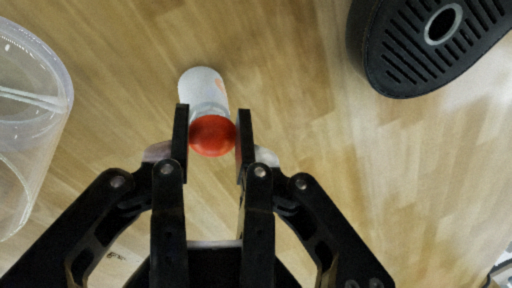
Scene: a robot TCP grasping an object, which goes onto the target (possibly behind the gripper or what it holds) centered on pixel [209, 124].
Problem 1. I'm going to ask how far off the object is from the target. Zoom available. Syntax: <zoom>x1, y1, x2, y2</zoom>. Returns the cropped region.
<zoom>150, 60, 250, 160</zoom>
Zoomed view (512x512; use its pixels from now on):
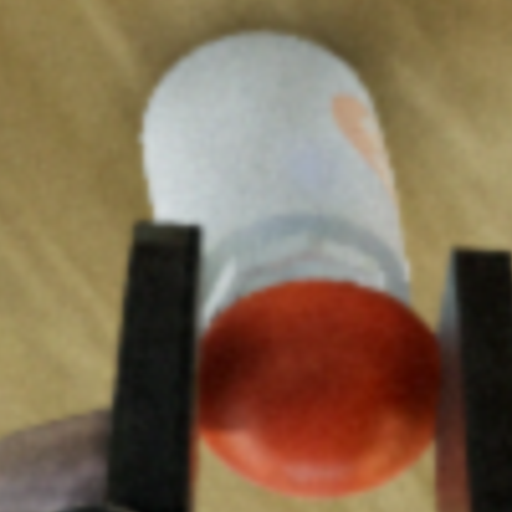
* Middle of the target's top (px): (303,332)
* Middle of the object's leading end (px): (320,379)
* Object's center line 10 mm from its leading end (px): (321,437)
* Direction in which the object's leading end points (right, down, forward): [-0.13, -0.66, 0.74]
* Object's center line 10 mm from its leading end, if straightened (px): (332,435)
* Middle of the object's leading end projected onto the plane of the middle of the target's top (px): (307,320)
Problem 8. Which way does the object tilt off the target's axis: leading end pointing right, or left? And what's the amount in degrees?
Right, 7°
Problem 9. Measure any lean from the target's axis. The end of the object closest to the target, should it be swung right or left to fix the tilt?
It should be swung left.
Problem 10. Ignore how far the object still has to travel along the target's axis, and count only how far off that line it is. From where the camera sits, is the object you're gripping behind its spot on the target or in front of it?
In front
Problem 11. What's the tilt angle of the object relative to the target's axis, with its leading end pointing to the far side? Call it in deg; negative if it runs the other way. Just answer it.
0
